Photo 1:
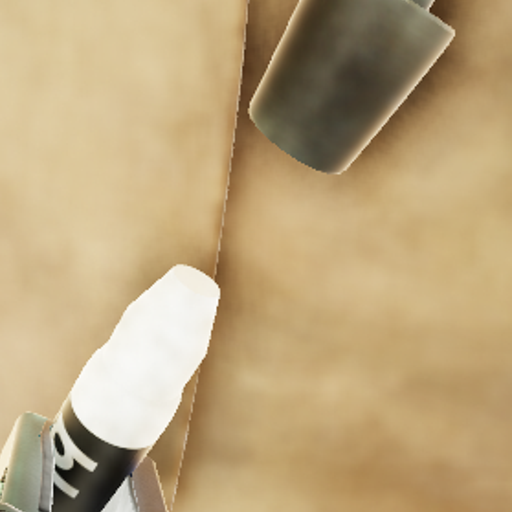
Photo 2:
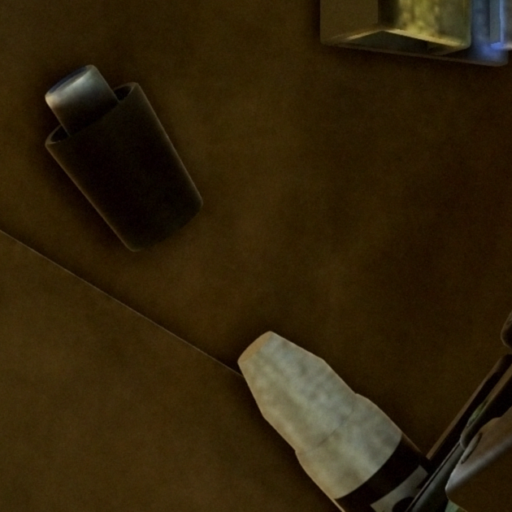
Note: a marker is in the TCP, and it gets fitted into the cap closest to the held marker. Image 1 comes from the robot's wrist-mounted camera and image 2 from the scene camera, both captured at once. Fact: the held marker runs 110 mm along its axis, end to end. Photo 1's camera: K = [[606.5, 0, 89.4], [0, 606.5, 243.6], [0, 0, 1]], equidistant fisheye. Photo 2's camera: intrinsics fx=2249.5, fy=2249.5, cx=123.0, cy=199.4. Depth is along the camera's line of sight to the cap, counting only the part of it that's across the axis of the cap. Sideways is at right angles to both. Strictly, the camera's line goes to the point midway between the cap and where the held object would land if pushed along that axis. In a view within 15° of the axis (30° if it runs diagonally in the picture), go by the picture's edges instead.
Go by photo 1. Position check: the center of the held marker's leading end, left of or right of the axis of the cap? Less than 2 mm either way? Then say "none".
none

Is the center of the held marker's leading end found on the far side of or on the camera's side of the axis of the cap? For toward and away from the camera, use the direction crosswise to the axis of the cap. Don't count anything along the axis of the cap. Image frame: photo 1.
camera's side

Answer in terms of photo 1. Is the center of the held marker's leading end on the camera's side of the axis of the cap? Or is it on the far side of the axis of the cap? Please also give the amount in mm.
camera's side, 1.9 mm

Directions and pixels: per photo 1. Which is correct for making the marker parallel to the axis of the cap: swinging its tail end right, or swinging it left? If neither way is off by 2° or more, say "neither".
left

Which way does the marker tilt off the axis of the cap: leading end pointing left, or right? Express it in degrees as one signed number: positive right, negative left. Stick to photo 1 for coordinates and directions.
-4

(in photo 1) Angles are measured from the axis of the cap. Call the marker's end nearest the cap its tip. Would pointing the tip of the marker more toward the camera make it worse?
No
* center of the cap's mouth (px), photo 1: (297, 137)
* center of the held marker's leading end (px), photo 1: (196, 280)
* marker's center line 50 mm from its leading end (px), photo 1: (69, 482)
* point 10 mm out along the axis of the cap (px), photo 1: (259, 194)
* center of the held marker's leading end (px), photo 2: (254, 347)
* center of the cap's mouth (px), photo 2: (165, 224)
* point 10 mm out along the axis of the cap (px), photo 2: (197, 271)
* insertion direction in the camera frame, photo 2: [-0.55, -0.81, -0.22]
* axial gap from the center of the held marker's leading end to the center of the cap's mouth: 26.6 mm
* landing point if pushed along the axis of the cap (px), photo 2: (171, 223)
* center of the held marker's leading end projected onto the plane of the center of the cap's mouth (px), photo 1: (293, 139)
